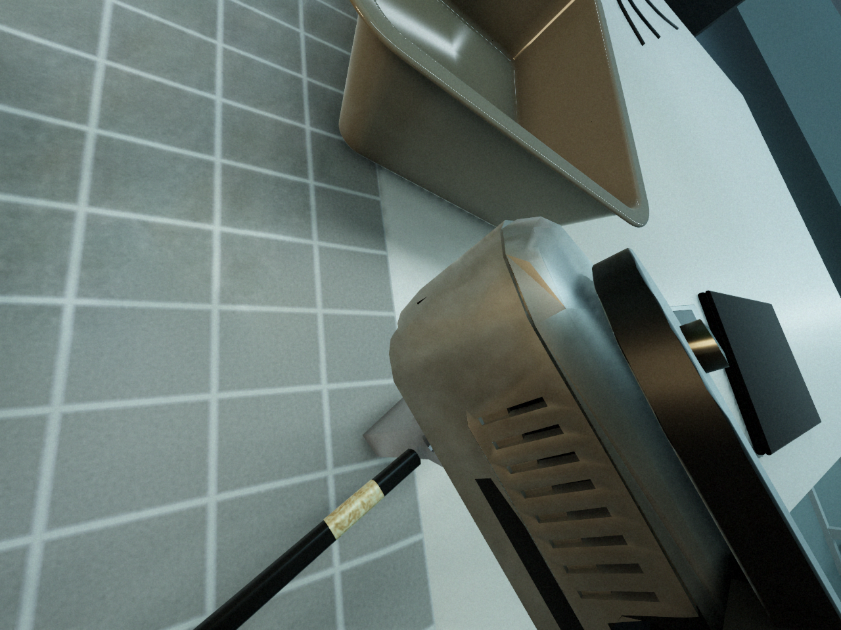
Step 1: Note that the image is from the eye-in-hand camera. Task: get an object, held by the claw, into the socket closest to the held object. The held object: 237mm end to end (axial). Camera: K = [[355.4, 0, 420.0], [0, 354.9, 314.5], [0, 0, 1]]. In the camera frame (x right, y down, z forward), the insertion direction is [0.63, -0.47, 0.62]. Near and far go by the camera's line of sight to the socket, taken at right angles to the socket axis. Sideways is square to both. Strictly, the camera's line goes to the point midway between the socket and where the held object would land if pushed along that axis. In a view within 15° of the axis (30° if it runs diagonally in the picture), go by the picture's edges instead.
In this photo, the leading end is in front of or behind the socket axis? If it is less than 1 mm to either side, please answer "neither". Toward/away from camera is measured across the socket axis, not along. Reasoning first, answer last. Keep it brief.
Leading end at (415, 455), socket at (433, 444)
Gap along the axis ≈ 4.3 mm
Pushed straight in, it lands at (422, 447)
Its miss has a component of 10.0 px away from the viewer
Scale that way ≈ 1.12 px/mm
Offset = 10.0 / 1.12 = 8.9 mm
So: behind
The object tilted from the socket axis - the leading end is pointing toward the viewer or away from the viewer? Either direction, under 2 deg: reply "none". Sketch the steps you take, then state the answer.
If it were straight, the object would be seen about 67° from end-on
It's seen about 72° from end-on
Its rear end leans 72 - 67 = 5° away from the viewer, so its leading end points toward the viewer
So: toward
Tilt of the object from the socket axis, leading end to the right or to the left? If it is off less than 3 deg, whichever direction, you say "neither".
right
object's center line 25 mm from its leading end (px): (364, 499)
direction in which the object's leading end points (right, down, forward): [0.73, -0.44, 0.51]
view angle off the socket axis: 64 deg
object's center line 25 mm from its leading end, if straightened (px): (370, 505)
